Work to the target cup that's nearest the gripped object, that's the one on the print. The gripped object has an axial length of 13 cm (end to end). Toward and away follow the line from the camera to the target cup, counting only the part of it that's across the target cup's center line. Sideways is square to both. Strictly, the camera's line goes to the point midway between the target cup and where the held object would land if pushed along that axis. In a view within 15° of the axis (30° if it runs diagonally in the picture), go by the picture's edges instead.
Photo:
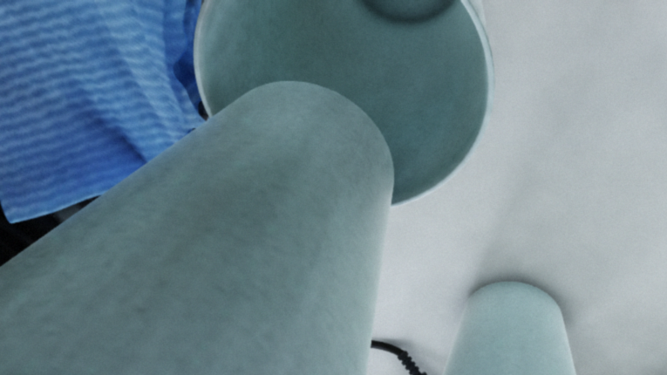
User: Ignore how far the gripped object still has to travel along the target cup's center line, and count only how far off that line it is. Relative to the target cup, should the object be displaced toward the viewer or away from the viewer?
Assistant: Toward the viewer
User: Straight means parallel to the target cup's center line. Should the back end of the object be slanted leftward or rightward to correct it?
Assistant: It should be slanted rightward.
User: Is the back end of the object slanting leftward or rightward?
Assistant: It slants leftward.
